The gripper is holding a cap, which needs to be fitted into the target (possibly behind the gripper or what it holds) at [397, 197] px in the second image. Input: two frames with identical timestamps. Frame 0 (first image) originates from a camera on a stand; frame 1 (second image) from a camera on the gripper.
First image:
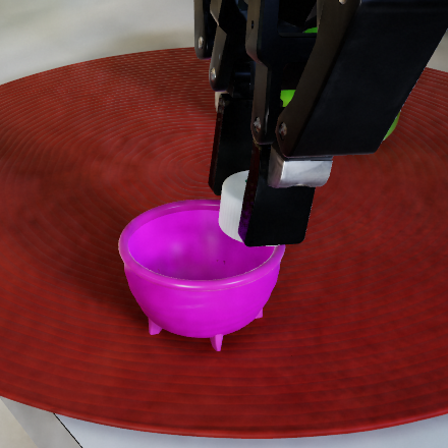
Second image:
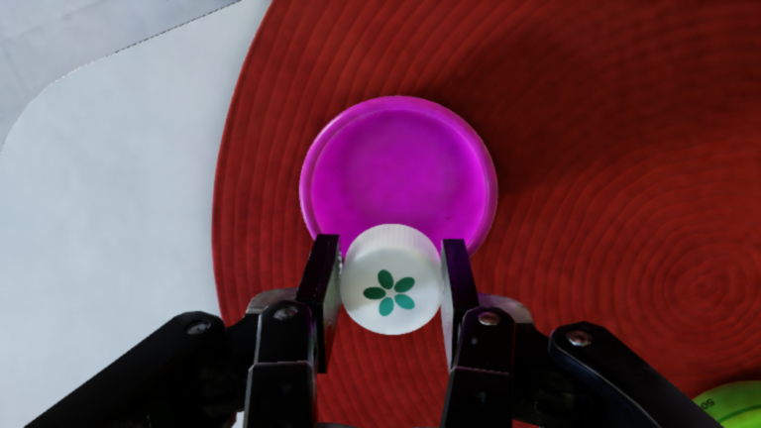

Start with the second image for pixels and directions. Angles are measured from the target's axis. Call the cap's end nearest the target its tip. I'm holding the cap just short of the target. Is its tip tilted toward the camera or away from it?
Toward the camera.
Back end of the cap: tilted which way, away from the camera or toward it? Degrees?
Away from the camera, 4.7°
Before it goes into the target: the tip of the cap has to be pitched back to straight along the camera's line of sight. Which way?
Away from the lens
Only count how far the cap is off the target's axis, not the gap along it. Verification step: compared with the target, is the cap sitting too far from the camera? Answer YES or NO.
YES
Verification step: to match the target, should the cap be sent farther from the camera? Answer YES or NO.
NO
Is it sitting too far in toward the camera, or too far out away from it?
Too far out away from it
